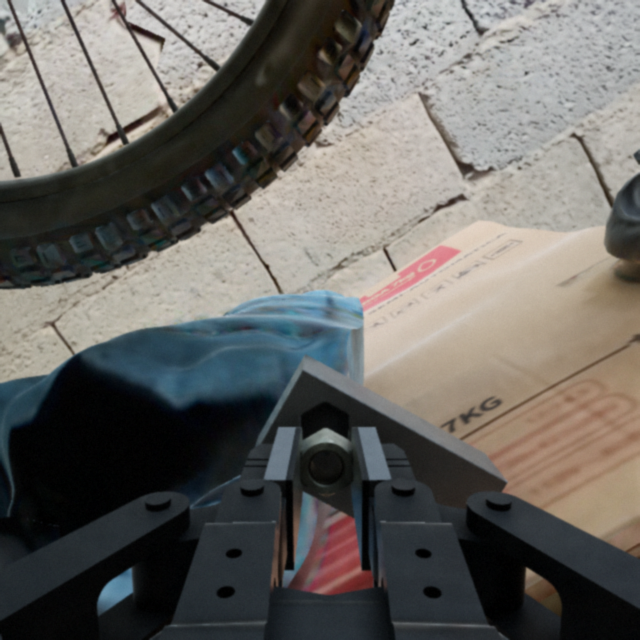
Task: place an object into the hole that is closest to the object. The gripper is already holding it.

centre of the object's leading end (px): [325, 454]
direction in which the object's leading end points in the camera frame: [0.00, -0.08, 1.00]
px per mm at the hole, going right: 2.9
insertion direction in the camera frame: [0.00, -0.13, 0.99]
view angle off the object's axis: 19 deg
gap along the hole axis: 28.5 mm
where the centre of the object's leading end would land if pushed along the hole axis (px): [325, 423]
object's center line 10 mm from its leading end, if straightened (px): [326, 468]
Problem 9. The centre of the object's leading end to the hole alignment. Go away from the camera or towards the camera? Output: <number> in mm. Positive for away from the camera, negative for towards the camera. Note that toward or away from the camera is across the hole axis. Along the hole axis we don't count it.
1.9
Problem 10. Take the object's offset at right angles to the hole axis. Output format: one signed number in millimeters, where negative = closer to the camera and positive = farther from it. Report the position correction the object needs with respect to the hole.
1.9
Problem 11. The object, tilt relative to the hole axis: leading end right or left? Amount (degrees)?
0 deg
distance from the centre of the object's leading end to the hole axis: 1.9 mm
